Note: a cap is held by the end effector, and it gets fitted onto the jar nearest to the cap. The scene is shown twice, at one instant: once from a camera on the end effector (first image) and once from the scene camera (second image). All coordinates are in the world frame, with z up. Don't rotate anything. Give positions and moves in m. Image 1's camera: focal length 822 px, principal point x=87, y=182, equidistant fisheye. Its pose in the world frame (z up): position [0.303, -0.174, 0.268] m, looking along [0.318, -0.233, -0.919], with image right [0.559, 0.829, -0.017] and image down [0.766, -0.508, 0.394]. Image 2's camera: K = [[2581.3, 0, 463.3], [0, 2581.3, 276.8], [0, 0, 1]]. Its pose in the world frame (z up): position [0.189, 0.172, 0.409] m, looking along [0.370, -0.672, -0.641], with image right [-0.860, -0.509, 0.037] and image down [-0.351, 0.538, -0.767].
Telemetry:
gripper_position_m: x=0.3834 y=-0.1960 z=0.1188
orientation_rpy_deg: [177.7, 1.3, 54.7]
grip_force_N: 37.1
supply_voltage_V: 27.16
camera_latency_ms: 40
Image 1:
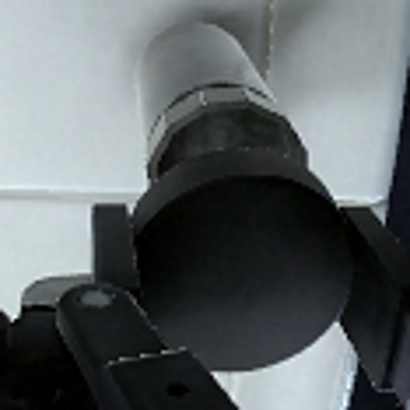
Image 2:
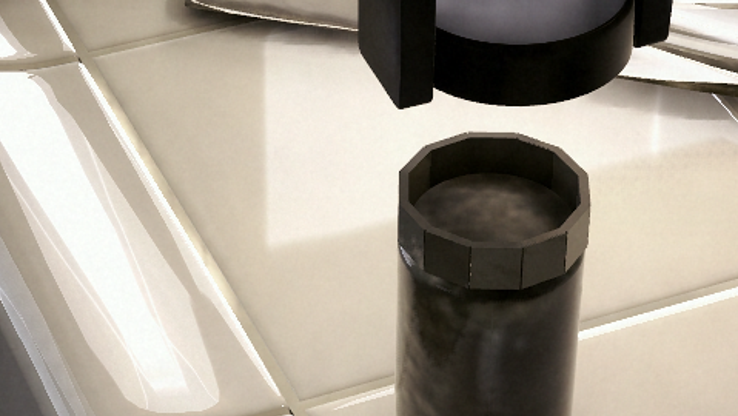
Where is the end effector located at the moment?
x=0.3834 y=-0.1960 z=0.1188
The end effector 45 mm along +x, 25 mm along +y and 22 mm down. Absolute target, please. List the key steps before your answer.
Now at x=0.3834 y=-0.1960 z=0.1188
Move by x=0.0450 y=0.0250 z=-0.0220
x: 0.3834 + 0.0450 = 0.4284
y: -0.1960 + 0.0250 = -0.1710
z: 0.1188 - 0.0220 = 0.0968
Final answer: x=0.4284 y=-0.1710 z=0.0968
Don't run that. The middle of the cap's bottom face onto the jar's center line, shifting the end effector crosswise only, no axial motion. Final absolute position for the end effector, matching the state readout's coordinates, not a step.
x=0.3844 y=-0.1921 z=0.1188
